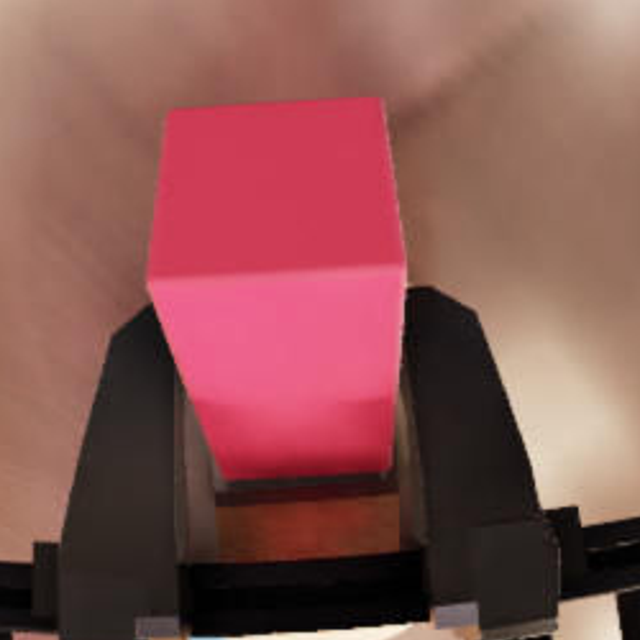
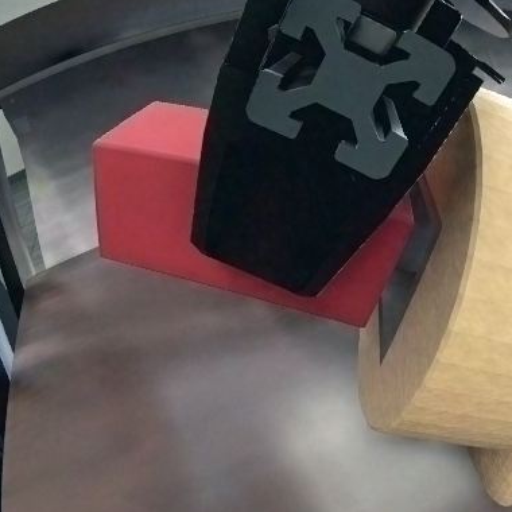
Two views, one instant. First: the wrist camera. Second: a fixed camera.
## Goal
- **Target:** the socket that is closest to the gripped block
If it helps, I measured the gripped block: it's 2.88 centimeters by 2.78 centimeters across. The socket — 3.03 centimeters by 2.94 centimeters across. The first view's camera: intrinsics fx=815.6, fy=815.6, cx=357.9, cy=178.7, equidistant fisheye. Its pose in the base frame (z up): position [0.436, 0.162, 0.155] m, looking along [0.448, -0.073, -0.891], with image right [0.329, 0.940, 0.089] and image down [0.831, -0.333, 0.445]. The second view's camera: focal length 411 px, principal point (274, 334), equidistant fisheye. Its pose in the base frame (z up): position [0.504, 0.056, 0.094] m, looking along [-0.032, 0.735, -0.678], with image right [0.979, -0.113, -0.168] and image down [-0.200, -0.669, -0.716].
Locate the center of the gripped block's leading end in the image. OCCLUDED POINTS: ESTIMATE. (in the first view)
(303, 407)
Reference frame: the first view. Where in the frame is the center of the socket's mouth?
(293, 414)
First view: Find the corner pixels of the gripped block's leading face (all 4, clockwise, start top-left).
(223, 344), (376, 335), (391, 473), (223, 483)
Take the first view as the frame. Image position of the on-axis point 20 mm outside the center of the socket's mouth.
(281, 352)
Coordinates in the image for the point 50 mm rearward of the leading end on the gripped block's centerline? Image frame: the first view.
(279, 233)
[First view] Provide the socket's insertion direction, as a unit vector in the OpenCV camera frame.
[0.03, 0.73, 0.69]
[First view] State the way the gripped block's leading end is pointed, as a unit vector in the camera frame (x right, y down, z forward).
[0.00, 0.67, 0.75]
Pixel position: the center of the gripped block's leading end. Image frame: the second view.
(387, 242)
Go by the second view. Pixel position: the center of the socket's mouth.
(400, 251)
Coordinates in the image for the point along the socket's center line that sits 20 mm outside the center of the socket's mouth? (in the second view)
(309, 231)
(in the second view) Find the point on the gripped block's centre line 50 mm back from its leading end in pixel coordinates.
(166, 183)
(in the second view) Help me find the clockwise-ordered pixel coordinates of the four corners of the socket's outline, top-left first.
(412, 164), (434, 230), (383, 348), (379, 264)
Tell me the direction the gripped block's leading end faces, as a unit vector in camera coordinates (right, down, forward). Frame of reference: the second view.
[0.96, 0.27, 0.02]
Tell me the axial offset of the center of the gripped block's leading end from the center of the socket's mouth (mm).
2.9 mm
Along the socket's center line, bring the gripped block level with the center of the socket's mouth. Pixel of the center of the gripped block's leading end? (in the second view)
(400, 245)
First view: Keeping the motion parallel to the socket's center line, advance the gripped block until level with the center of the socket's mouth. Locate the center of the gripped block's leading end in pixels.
(304, 415)
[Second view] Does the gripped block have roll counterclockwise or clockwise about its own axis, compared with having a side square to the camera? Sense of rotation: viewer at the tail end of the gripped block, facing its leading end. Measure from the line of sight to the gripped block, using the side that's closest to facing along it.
clockwise
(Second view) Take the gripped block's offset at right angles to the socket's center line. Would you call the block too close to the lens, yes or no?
No
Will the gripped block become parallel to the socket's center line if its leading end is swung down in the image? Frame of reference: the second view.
no
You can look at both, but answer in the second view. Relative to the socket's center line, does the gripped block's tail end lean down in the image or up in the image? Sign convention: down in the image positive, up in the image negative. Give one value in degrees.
-4.8
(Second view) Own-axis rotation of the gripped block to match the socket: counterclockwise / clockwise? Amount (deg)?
counterclockwise, 0.8°
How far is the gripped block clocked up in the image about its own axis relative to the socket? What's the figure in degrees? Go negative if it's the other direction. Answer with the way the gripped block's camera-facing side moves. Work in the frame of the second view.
-0.8
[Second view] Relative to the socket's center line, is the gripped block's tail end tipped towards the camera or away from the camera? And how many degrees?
towards, 1.6°
